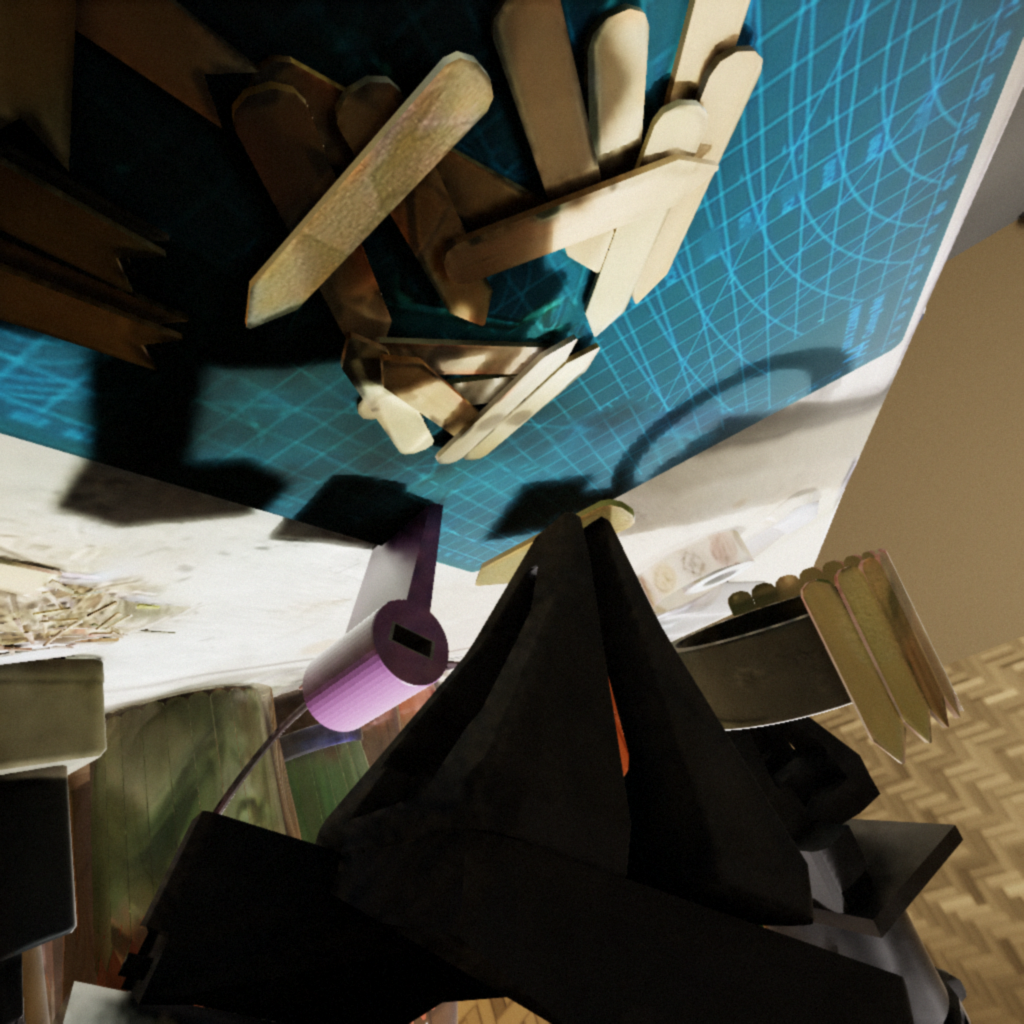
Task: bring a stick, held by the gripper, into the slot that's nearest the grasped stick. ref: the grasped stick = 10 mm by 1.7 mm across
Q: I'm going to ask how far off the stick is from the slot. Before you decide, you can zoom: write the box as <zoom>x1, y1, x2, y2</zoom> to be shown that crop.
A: <zoom>340, 460, 570, 690</zoom>
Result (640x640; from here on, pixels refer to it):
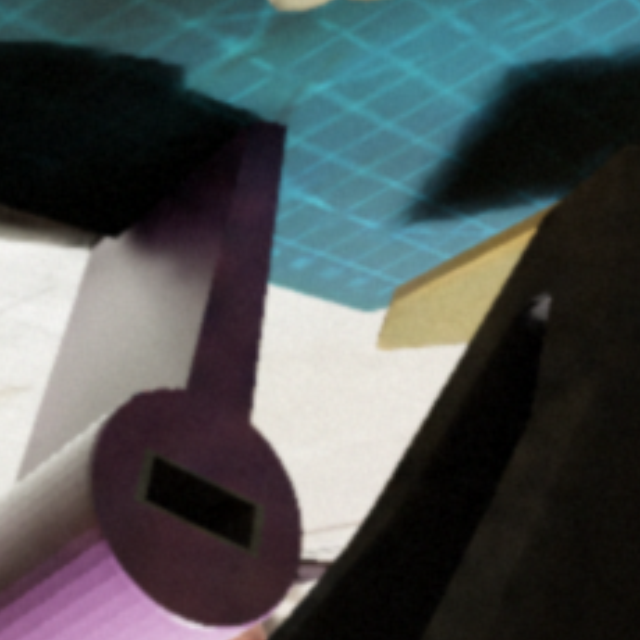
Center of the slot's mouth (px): [202, 503]
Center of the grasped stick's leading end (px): [380, 342]
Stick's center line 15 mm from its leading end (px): [470, 297]
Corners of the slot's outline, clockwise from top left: [154, 455], [256, 506], [249, 550], [145, 499]
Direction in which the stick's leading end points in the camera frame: [-0.63, 0.37, 0.68]
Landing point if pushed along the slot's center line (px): [206, 464]
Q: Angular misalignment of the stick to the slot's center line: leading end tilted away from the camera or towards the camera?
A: Away
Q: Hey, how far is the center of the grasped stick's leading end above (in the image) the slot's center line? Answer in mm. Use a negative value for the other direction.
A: +3.4
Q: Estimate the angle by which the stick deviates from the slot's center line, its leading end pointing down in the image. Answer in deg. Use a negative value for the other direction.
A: -6
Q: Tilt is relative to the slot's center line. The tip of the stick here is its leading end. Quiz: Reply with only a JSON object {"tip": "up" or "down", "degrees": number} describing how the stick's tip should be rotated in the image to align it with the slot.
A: {"tip": "down", "degrees": 6}
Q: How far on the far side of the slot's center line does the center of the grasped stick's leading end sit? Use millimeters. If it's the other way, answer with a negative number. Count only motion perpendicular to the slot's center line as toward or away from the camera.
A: +3.8
